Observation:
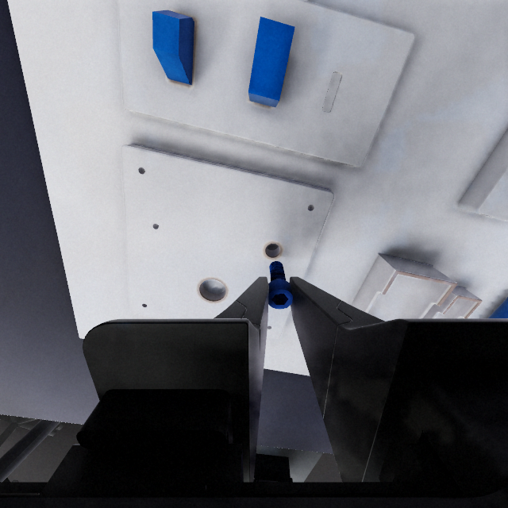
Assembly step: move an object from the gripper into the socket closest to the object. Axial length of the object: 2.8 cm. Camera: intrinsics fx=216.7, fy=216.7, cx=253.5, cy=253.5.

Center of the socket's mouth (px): (272, 250)
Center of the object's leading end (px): (276, 266)
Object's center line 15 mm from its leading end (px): (278, 282)
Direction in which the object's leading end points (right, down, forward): [0.02, -0.50, 0.87]
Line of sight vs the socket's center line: 26°
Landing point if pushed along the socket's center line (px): (275, 259)
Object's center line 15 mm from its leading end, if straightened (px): (278, 281)

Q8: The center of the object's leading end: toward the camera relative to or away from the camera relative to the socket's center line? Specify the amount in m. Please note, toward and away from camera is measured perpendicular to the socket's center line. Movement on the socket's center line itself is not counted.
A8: 0.0062 m away

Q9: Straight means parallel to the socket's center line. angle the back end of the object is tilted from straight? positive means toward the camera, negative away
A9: -3°

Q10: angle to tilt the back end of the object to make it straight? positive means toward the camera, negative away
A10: +3°
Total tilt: 3°
